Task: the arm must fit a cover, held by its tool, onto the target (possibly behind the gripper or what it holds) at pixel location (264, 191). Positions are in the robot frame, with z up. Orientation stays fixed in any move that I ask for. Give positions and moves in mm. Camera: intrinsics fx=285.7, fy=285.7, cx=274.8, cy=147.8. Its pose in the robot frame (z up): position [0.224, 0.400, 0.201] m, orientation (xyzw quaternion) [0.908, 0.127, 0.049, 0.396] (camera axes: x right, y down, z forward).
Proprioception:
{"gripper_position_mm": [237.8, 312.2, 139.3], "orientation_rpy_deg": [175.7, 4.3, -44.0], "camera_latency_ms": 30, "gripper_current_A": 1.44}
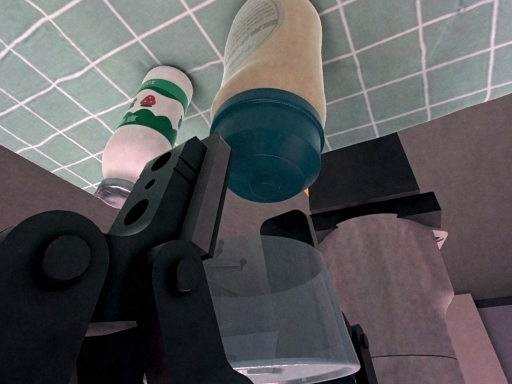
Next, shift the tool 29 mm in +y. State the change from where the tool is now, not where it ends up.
[0.0, 29.0, 0.0]
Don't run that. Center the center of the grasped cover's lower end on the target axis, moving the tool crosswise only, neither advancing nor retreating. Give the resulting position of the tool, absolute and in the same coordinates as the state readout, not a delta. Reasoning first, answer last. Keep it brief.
Now at [237.8, 312.2, 139.3]
Move by [3.7, 3.5, 0.0]
x: 237.8 + 3.7 = 241.5
y: 312.2 + 3.5 = 315.7
z: 139.3 + 0.0 = 139.3
Final answer: [241.5, 315.7, 139.3]
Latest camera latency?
30 ms
